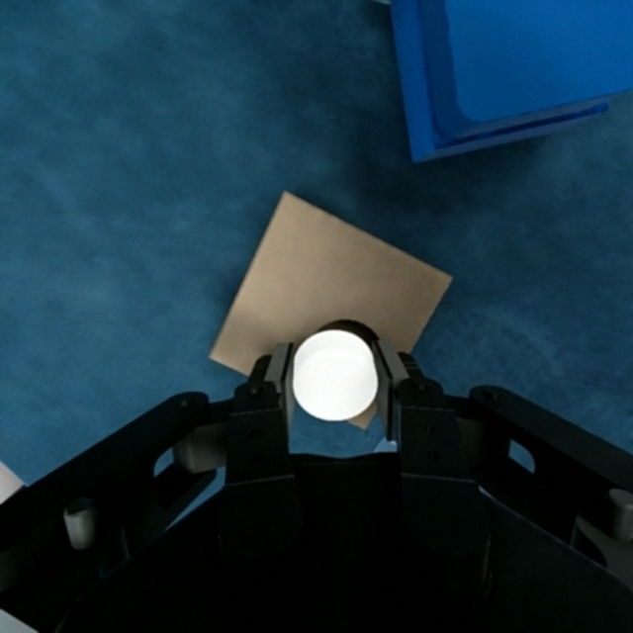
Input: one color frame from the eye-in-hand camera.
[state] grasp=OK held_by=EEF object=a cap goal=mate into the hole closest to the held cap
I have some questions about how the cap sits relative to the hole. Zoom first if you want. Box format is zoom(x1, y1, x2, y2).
zoom(250, 300, 420, 470)
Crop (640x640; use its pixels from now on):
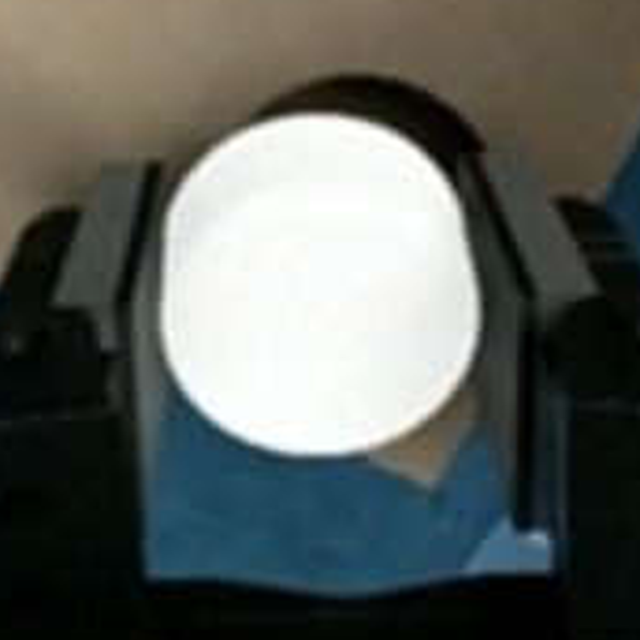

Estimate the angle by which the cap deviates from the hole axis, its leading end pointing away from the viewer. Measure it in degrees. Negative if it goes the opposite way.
-10
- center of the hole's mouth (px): (353, 219)
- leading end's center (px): (313, 251)
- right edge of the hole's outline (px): (502, 197)
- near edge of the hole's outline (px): (332, 76)
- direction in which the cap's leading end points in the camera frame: [0.00, -0.39, 0.92]
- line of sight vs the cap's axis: 30°
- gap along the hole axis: 9.2 mm
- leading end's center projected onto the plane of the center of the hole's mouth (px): (310, 222)
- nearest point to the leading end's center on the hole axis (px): (359, 248)
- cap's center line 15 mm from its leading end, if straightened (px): (319, 306)
